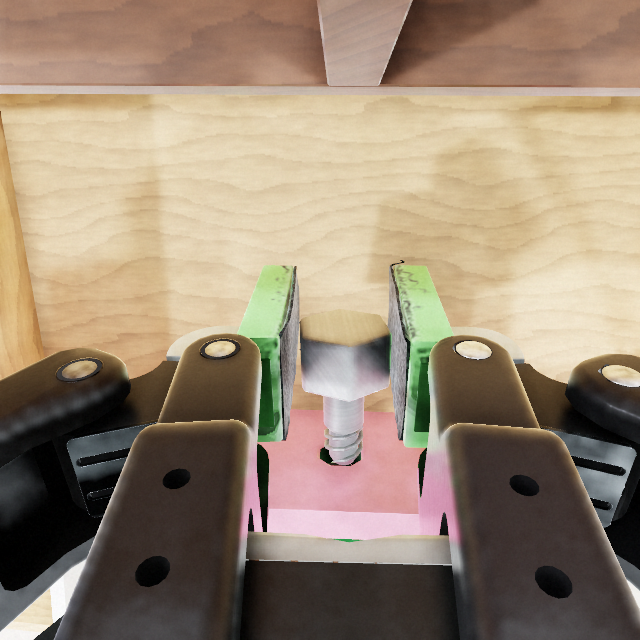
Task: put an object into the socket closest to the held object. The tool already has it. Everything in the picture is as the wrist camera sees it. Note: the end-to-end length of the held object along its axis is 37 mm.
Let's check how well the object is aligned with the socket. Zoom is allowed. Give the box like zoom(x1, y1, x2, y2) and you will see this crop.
zoom(190, 300, 490, 600)
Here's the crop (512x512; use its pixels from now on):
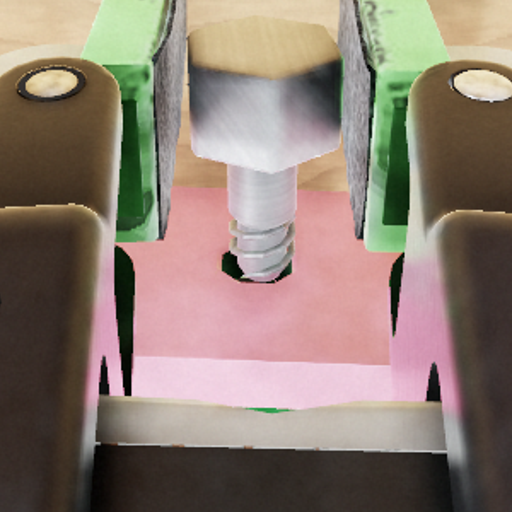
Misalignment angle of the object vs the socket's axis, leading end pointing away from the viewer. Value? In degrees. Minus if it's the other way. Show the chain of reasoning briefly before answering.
If it were straight, the object would be seen about 56° from end-on
It's seen about 53° from end-on
Its rear end leans 56 - 53 = 3° toward the viewer, so its leading end points away from the viewer
Answer: 3
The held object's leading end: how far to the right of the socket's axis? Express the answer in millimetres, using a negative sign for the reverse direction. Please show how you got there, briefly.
Leading end at (262, 272), socket at (256, 259)
Gap along the axis ≈ 4.3 mm
Pushed straight in, it lands at (261, 296)
Its miss has a component of 5.4 px to the right
Scale that way ≈ 6.4 px/mm
Offset = 5.4 / 6.4 = 0.8 mm
Answer: 0.8
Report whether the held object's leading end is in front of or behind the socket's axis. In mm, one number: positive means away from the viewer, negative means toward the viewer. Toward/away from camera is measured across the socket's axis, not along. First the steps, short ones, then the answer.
Leading end at (262, 272), socket at (256, 259)
Gap along the axis ≈ 4.3 mm
Pushed straight in, it lands at (261, 296)
Its miss has a component of 37.1 px toward the viewer
Scale that way ≈ 3.76 px/mm
Offset = 37.1 / 3.76 = 9.9 mm
Answer: -9.9
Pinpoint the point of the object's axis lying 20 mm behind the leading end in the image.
(262, 154)
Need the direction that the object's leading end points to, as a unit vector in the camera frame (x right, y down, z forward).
[0.01, 0.93, 0.36]
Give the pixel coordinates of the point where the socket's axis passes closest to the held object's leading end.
(257, 236)
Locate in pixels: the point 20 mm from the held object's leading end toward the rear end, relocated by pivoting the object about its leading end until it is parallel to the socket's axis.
(265, 150)
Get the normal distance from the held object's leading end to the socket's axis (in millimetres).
9.9
